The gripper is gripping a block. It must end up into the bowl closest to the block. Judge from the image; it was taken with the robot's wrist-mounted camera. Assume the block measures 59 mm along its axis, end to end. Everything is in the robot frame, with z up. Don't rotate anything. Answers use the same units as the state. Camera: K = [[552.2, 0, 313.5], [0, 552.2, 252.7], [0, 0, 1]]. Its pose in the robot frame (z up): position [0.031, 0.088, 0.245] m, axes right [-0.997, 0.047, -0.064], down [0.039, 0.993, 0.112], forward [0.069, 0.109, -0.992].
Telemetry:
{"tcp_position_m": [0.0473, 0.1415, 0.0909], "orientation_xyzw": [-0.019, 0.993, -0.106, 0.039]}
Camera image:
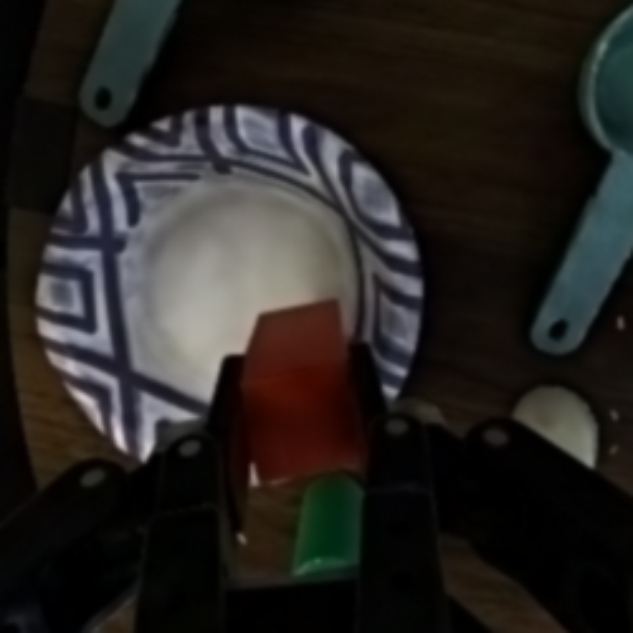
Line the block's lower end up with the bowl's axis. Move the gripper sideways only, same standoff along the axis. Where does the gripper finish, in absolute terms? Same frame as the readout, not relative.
[0.0790, 0.1289, 0.0909]
